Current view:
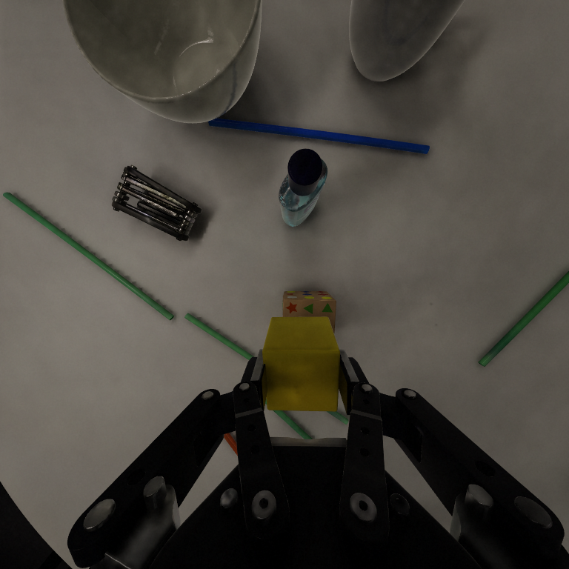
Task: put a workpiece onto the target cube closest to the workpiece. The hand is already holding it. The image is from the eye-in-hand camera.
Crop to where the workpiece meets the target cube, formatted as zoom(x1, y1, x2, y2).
zoom(240, 260, 390, 410)
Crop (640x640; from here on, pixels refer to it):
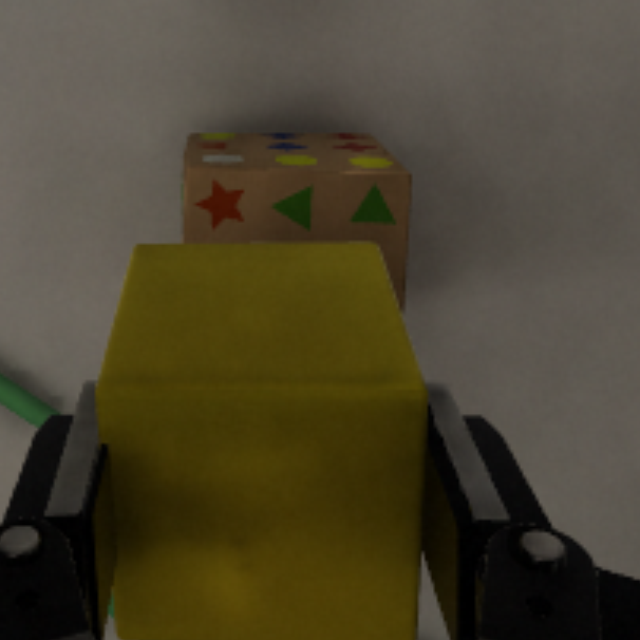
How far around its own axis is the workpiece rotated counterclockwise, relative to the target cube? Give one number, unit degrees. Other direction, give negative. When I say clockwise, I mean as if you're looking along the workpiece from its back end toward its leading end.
3
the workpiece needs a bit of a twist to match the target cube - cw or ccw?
cw
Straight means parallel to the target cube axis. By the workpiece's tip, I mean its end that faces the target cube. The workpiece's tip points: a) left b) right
b
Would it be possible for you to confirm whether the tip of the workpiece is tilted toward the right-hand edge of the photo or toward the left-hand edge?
It is tilted toward the right-hand edge.
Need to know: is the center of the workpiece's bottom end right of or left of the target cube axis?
Left
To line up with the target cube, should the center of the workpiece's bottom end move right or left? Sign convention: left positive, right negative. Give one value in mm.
-10.5
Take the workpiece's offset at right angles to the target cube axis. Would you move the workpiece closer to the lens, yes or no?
Yes
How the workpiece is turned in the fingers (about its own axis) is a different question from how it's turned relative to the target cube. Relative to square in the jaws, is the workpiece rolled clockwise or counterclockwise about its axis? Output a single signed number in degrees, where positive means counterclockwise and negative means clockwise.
0
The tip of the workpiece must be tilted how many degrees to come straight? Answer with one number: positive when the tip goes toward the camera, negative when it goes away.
-10°
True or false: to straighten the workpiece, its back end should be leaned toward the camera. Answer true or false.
true
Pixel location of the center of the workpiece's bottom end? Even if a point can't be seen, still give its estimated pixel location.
[256, 347]
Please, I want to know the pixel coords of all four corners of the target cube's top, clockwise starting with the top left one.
[184, 166], [413, 174], [400, 391], [178, 382]
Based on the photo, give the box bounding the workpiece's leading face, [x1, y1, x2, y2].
[132, 238, 379, 446]
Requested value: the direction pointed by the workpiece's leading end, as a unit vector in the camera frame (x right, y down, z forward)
[0.05, -0.30, 0.95]
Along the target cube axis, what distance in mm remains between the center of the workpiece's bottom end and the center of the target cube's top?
27.8 mm
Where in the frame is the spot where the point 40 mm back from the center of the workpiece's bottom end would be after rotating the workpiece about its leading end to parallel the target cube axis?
[265, 444]
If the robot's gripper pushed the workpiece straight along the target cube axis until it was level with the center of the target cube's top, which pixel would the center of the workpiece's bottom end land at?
[252, 300]
